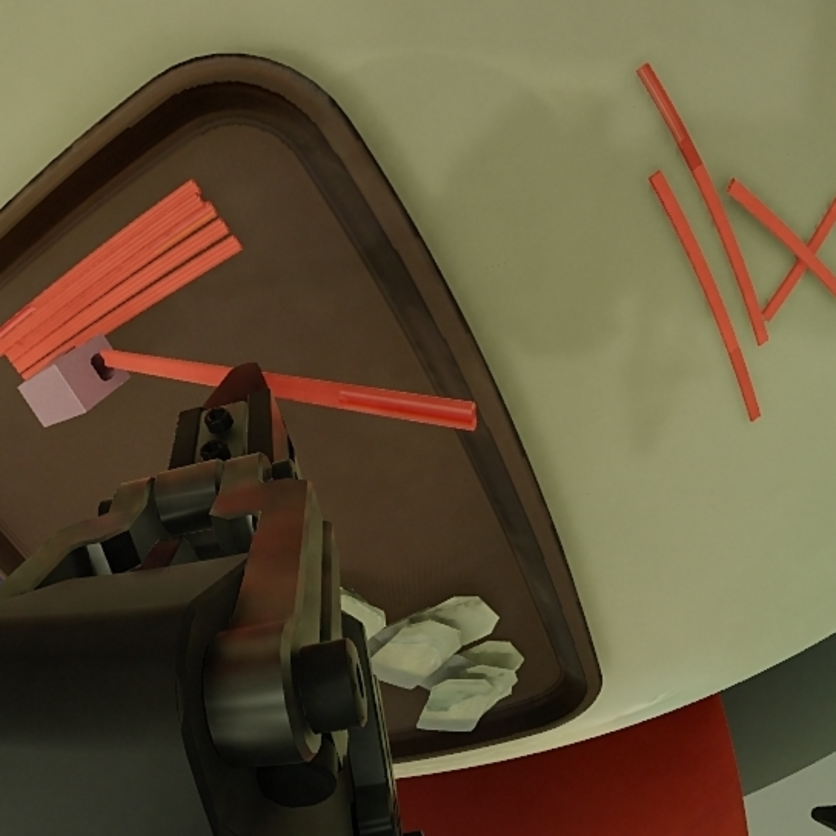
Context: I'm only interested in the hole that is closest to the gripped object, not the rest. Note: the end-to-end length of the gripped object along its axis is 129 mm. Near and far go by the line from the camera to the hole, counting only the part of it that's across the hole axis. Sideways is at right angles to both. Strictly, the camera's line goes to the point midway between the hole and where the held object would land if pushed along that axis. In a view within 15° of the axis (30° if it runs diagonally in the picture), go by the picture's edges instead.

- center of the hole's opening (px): (102, 366)
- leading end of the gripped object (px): (105, 357)
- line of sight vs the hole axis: 29°
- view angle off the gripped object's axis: 34°
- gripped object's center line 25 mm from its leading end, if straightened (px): (140, 339)
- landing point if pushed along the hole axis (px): (98, 361)
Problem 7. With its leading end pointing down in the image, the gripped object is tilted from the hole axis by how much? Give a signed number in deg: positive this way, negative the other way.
-19
